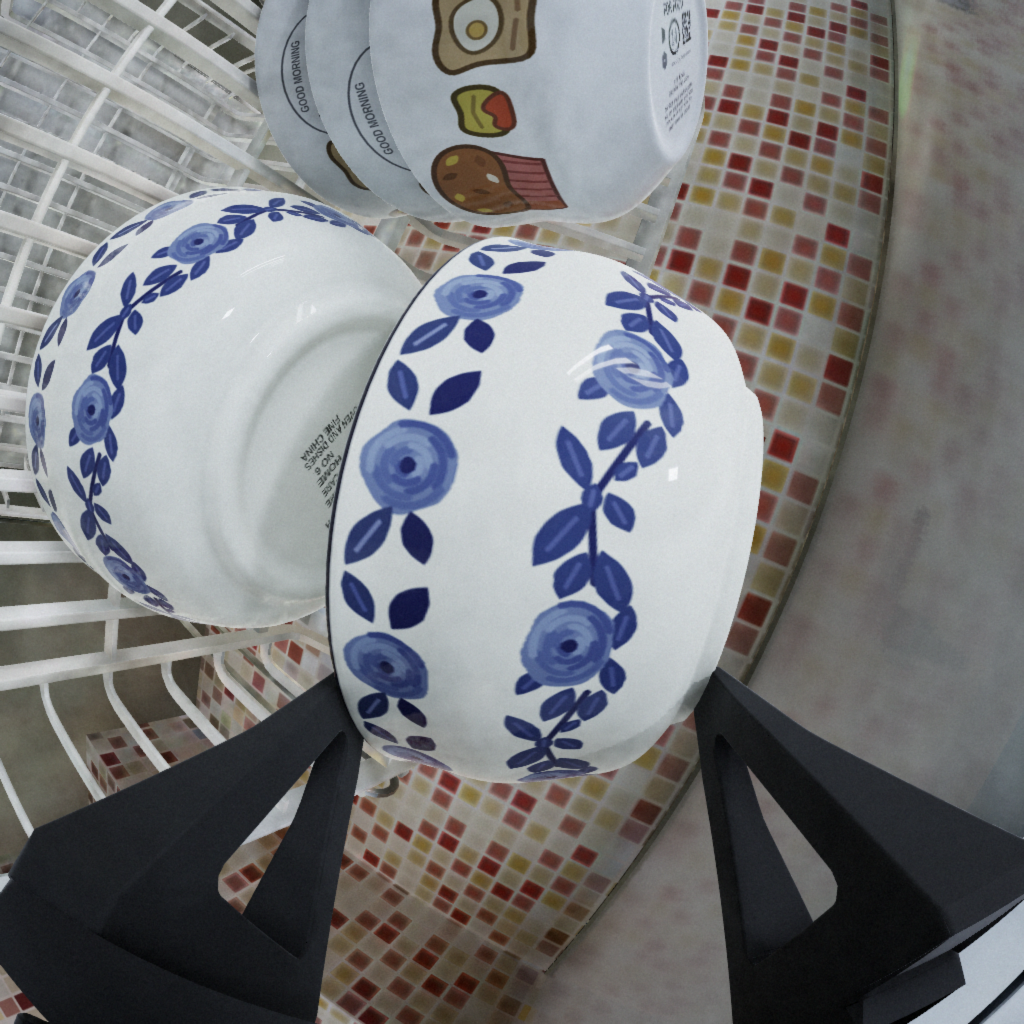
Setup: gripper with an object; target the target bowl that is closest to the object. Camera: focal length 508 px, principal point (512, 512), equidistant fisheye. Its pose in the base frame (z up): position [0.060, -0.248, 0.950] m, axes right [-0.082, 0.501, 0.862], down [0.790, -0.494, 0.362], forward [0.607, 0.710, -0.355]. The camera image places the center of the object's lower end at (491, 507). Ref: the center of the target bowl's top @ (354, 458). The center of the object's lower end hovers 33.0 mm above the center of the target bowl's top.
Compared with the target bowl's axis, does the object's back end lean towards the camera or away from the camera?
away

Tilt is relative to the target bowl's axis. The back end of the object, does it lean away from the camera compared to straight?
Yes

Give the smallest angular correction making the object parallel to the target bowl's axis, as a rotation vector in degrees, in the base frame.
[9, 6, 0]

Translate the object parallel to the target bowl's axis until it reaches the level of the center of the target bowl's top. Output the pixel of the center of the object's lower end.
(406, 471)

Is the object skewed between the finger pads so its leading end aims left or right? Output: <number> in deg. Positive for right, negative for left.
-70

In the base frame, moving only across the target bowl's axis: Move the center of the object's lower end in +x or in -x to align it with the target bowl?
-x

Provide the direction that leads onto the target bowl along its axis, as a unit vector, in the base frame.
[0.00, 0.00, -1.00]

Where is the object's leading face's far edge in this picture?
(546, 533)

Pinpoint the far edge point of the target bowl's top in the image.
(428, 489)

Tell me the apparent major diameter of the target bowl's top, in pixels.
322 px

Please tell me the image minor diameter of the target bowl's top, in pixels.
209 px

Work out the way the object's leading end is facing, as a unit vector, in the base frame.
[0.10, -0.15, -0.98]

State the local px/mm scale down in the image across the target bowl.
3.6

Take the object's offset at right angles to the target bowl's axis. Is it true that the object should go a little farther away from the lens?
No

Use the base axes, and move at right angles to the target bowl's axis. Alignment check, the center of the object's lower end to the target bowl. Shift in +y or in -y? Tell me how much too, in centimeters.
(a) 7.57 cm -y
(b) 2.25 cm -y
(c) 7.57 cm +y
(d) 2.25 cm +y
b

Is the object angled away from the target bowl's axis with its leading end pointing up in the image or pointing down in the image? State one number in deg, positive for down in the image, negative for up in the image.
10

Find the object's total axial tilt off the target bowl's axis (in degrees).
10°
